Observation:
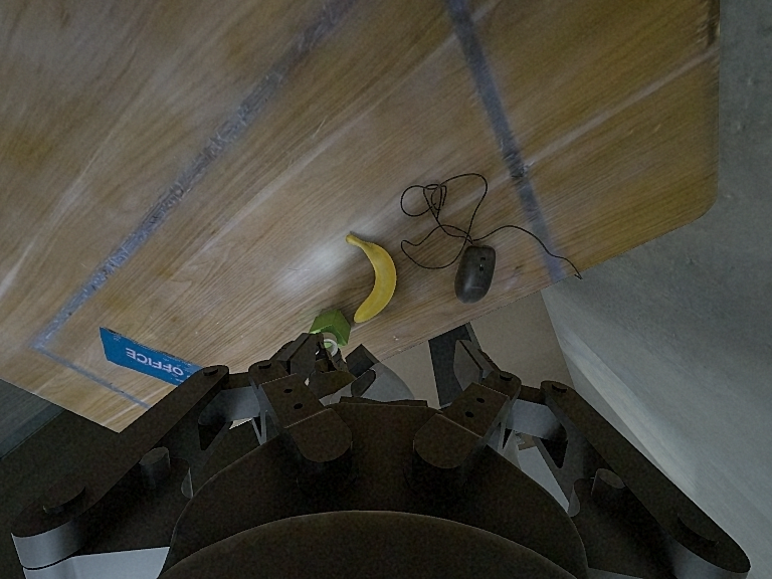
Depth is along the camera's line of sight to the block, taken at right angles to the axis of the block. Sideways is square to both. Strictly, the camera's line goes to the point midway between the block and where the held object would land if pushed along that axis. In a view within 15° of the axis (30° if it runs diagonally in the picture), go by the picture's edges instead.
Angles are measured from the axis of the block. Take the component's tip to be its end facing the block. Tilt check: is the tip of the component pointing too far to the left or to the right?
left

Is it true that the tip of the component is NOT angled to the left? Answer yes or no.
no

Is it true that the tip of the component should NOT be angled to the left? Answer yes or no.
yes

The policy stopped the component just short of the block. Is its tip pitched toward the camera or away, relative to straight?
Its tip is pitched away from the camera.
